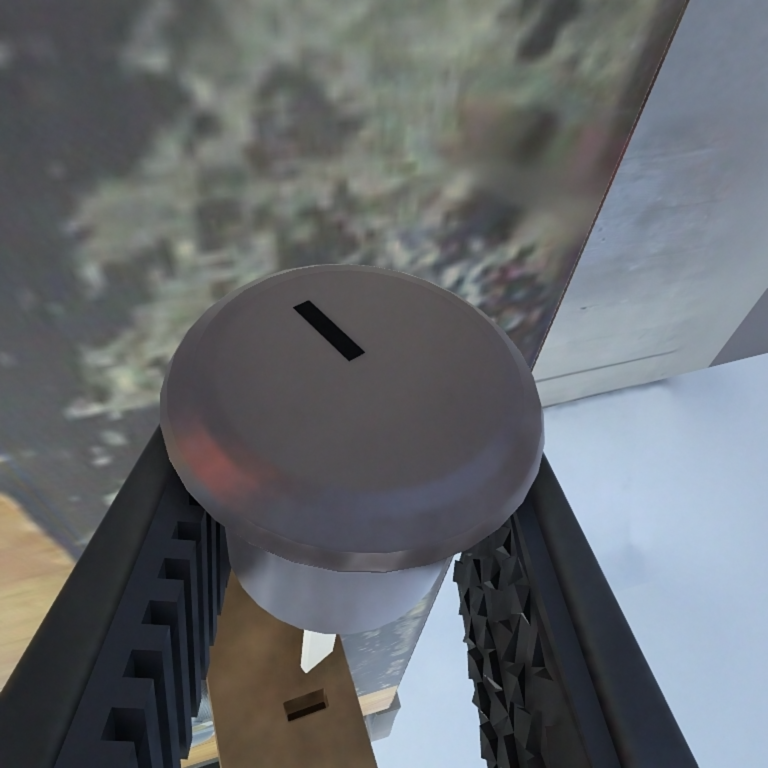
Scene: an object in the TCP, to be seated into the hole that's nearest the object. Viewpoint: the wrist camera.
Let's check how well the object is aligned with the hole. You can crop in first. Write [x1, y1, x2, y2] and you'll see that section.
[230, 580, 400, 750]
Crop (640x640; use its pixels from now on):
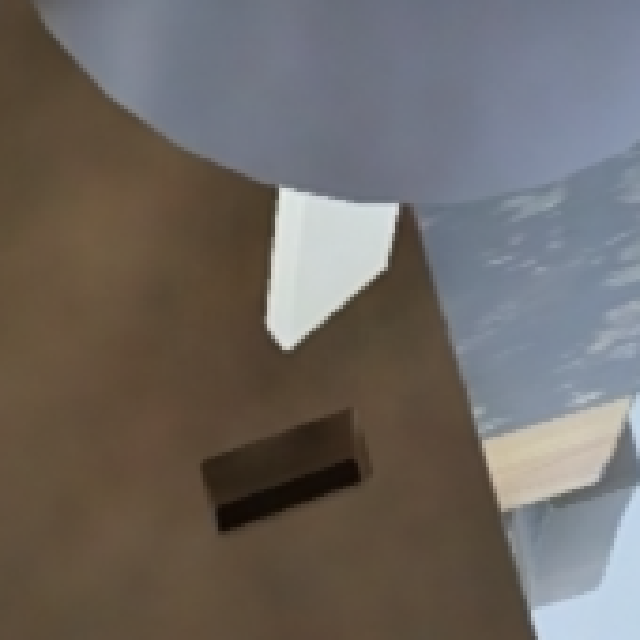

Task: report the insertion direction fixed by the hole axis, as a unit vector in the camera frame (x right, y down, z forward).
[-0.08, 0.60, 0.80]

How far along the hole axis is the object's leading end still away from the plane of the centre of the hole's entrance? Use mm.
Unclear from nearly end-on: probably 0 to 14 mm. A side view would help.

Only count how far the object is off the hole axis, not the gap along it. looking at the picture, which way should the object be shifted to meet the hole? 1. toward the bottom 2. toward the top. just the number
1

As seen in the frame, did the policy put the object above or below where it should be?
Above

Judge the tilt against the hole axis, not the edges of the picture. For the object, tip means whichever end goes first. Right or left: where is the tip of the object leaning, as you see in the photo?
left

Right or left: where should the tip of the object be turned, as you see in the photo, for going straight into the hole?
right

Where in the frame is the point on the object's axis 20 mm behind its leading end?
(346,171)

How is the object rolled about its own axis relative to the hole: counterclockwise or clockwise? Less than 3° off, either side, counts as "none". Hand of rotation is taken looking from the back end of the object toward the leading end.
counterclockwise

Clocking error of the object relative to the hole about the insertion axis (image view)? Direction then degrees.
CCW 22 deg

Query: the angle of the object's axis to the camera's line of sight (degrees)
16

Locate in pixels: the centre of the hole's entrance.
(286,469)

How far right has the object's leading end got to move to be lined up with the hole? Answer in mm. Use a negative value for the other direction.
-1.7

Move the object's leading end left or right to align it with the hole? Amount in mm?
1.7 mm left

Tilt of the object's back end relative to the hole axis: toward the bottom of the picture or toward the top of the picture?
up

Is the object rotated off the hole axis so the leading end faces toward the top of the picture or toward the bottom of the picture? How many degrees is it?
4° down

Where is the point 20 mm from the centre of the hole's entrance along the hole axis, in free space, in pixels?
(277,400)

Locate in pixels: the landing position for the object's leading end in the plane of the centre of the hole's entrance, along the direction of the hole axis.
(327,309)

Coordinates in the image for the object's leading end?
(326,295)
